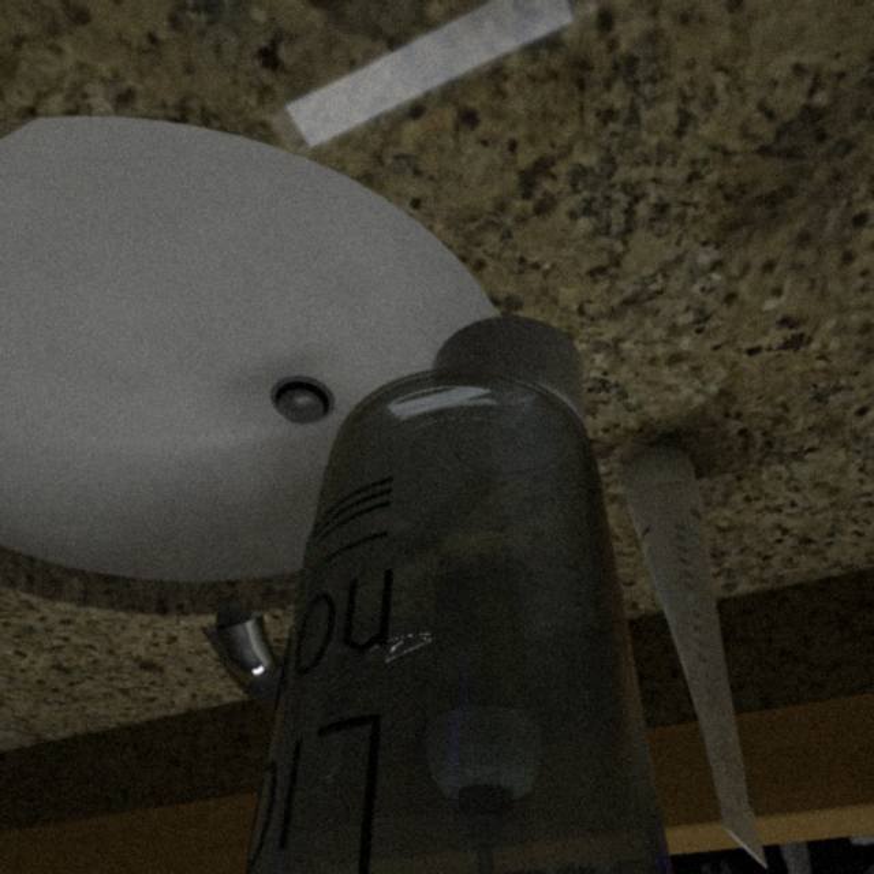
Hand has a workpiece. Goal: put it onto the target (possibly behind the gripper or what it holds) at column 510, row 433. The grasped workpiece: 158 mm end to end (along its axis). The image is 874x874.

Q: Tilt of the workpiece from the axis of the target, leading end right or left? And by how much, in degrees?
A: 0 degrees

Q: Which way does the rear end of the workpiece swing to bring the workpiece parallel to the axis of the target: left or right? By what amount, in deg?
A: 0 degrees

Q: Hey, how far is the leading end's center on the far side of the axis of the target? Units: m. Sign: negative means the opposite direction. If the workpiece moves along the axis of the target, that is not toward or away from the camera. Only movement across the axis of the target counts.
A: -0.003

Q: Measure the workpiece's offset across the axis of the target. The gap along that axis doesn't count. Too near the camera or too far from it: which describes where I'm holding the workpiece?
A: Too near the camera.

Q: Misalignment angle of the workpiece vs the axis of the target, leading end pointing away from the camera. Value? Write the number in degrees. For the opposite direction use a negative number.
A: 0

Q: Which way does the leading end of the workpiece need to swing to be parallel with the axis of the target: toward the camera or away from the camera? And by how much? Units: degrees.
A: 0 degrees
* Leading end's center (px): [461, 460]
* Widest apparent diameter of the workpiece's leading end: 256 px
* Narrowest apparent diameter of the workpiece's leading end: 175 px
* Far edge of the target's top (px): [510, 481]
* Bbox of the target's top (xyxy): [438, 378, 584, 480]
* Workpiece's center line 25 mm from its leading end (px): [461, 557]
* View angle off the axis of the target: 46 degrees
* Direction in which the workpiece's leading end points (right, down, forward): [0.03, -0.71, 0.70]
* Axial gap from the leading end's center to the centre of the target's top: 0.011 m
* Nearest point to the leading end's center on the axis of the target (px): [512, 468]
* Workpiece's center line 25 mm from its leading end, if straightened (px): [461, 557]
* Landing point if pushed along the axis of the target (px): [461, 425]
